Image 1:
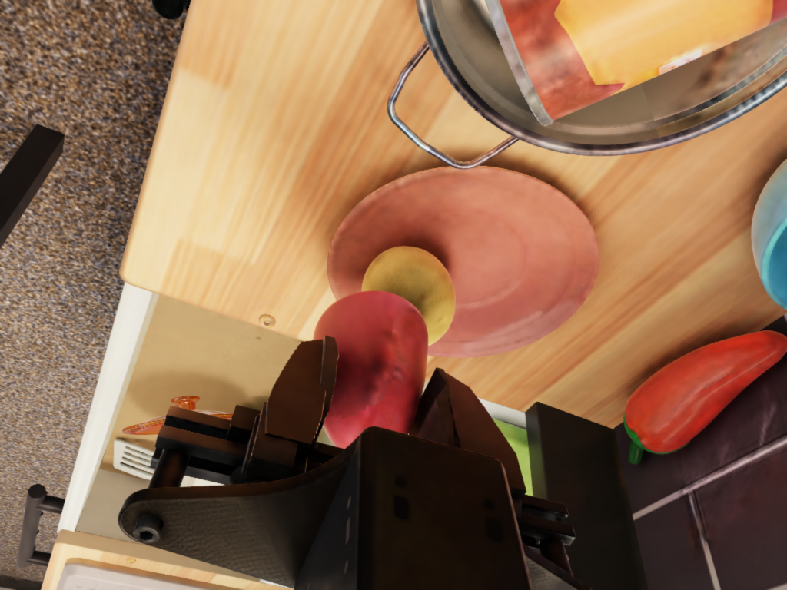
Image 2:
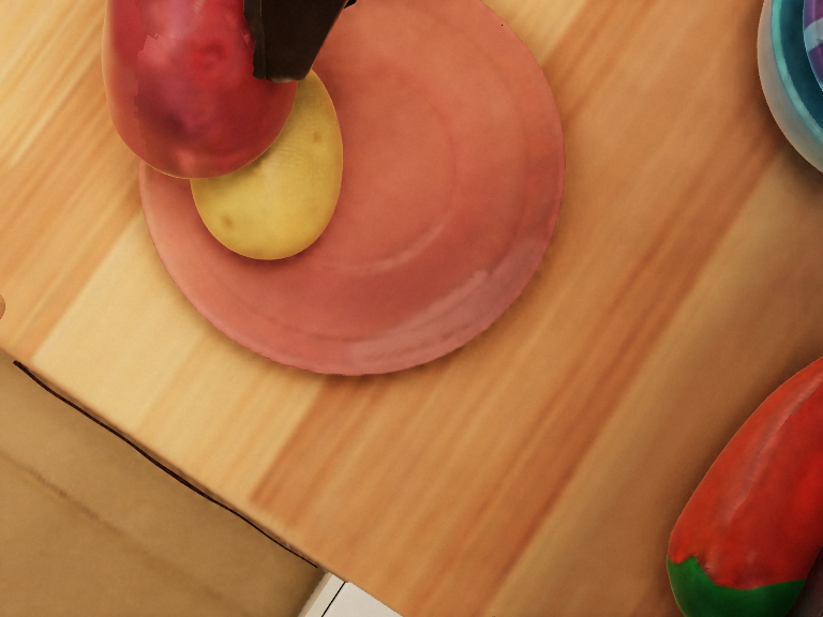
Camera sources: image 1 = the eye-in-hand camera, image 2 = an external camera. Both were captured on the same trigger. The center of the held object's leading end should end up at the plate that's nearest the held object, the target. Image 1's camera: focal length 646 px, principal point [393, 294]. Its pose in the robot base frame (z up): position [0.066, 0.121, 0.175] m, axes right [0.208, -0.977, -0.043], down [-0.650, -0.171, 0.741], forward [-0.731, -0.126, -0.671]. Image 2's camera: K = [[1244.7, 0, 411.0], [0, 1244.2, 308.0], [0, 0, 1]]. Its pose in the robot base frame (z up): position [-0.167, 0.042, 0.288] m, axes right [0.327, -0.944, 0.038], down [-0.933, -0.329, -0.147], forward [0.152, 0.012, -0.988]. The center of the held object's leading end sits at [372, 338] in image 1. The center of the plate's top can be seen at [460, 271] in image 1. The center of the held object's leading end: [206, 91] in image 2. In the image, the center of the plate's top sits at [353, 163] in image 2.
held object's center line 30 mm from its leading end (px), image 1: [368, 405]
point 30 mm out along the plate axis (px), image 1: [463, 335]
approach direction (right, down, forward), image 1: [0.04, -0.74, 0.67]
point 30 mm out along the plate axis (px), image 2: [352, 125]
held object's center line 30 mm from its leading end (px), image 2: [195, 11]
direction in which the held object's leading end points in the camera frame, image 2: [-0.09, 0.32, 0.94]
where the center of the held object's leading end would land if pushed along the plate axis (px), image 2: [225, 138]
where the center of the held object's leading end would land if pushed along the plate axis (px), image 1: [378, 265]
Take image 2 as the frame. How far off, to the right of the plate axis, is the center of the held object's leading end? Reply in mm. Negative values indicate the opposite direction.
-27.5
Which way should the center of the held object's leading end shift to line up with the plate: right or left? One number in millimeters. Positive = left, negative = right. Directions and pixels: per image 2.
-27.5
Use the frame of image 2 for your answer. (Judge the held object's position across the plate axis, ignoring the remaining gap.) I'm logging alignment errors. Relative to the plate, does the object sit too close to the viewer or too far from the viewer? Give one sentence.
It sits too far from the viewer.
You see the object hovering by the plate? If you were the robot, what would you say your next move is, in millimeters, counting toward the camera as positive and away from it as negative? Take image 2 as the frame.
+12.0 mm
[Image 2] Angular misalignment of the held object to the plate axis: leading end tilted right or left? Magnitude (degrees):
left, 4.8°
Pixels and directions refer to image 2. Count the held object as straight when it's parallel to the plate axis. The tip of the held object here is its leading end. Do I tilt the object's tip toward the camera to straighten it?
No.
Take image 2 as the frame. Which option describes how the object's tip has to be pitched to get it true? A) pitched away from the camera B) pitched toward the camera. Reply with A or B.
A
